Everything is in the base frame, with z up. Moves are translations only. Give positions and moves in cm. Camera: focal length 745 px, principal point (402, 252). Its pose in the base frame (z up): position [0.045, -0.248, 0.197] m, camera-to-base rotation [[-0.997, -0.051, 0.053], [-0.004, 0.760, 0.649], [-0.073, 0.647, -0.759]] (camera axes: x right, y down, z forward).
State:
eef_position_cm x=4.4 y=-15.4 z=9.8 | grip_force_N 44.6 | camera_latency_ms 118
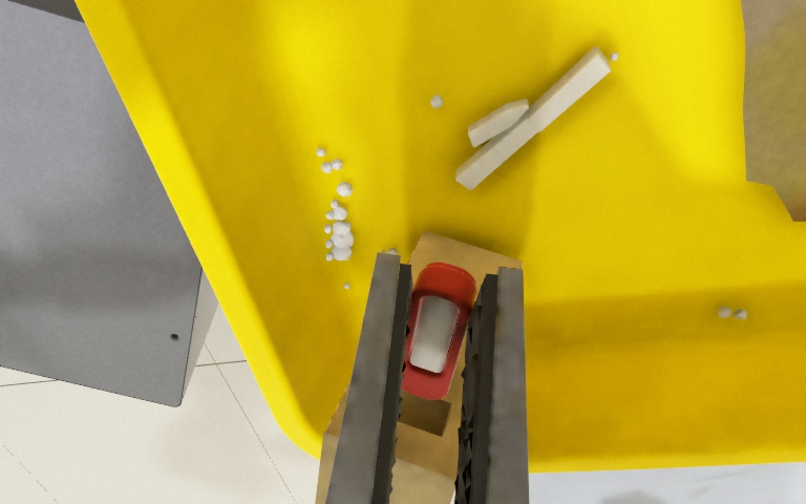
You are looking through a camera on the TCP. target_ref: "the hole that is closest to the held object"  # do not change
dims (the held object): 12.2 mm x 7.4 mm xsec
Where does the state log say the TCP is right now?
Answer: x=4.4 y=-15.4 z=9.8
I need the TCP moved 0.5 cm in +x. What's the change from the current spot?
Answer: x=0.5 y=0.0 z=0.0
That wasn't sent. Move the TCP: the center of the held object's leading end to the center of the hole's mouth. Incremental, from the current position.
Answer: x=0.1 y=1.2 z=-0.2
